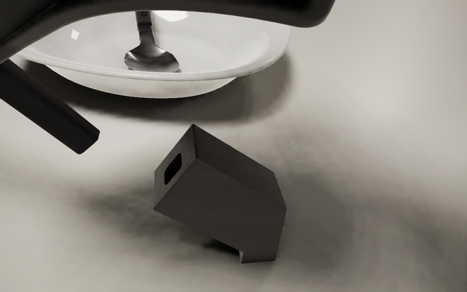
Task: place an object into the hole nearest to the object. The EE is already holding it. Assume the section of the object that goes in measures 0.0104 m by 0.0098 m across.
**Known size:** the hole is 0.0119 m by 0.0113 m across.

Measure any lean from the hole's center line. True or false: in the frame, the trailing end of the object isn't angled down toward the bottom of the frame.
True
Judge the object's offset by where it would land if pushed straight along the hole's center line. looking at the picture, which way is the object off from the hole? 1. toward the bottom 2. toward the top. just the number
1
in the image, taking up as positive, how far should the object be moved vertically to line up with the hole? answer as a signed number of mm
+5.9 mm
